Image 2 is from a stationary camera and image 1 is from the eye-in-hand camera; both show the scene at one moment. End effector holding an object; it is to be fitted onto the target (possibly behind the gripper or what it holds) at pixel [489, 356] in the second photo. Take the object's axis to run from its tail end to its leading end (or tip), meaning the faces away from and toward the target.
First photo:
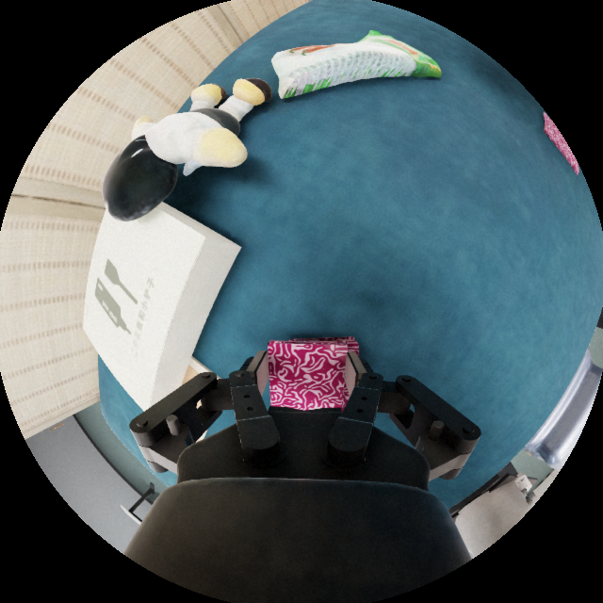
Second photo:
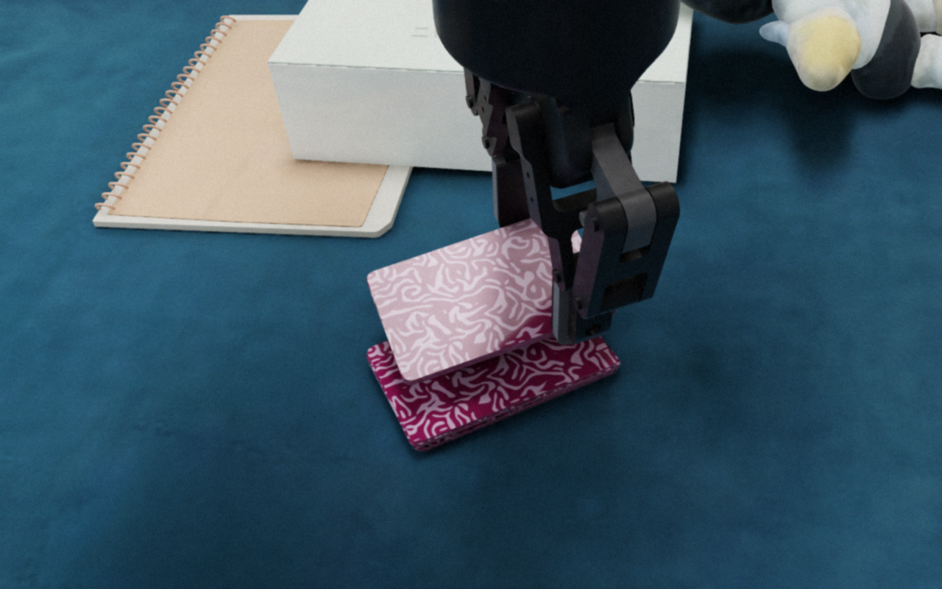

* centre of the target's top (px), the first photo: (324, 387)
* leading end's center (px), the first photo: (305, 390)
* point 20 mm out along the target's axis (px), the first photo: (322, 400)
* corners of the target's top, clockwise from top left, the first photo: (288, 341), (359, 340), (355, 425), (296, 422)
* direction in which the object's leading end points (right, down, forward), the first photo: [0.04, -0.20, 0.98]
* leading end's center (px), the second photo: (489, 296)
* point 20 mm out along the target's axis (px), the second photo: (484, 320)
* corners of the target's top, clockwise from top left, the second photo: (363, 348), (555, 277), (621, 364), (412, 446)
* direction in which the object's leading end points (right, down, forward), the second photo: [0.11, 0.61, 0.79]
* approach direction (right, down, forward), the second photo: [0.11, 0.74, 0.67]
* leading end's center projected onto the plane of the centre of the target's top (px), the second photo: (493, 329)
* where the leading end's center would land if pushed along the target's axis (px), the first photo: (309, 379)
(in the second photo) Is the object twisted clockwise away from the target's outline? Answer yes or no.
Yes
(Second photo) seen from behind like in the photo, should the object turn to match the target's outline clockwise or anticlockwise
anticlockwise
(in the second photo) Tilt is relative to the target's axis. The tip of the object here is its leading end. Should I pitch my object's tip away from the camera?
No.
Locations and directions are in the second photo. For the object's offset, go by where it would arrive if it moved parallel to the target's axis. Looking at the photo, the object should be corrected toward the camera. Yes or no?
Yes
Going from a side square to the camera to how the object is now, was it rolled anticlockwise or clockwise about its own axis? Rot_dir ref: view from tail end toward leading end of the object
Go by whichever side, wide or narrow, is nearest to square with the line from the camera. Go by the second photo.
anticlockwise
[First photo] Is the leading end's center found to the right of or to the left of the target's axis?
left
